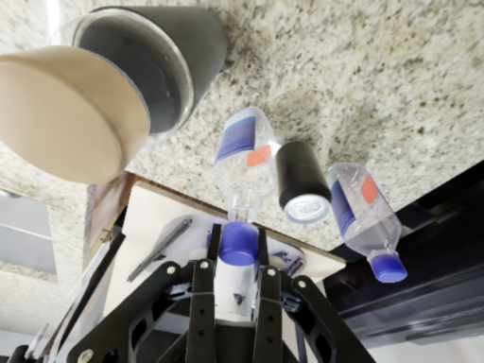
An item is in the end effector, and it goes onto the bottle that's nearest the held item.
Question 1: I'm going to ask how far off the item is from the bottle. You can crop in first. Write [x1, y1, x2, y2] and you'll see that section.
[190, 170, 290, 270]
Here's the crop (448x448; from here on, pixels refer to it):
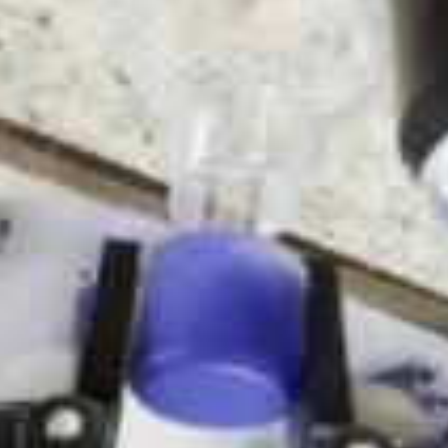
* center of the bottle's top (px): (231, 205)
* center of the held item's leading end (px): (224, 274)
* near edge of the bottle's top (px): (235, 162)
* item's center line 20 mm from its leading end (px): (215, 380)
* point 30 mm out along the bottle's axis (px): (220, 342)
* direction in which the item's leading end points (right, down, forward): [0.08, -0.72, 0.69]
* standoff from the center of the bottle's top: 17 mm
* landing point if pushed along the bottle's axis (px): (231, 203)
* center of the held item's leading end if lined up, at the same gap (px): (225, 276)

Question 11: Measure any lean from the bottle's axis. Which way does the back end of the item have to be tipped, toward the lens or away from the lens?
Toward the lens

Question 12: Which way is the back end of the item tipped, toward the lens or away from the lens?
Away from the lens
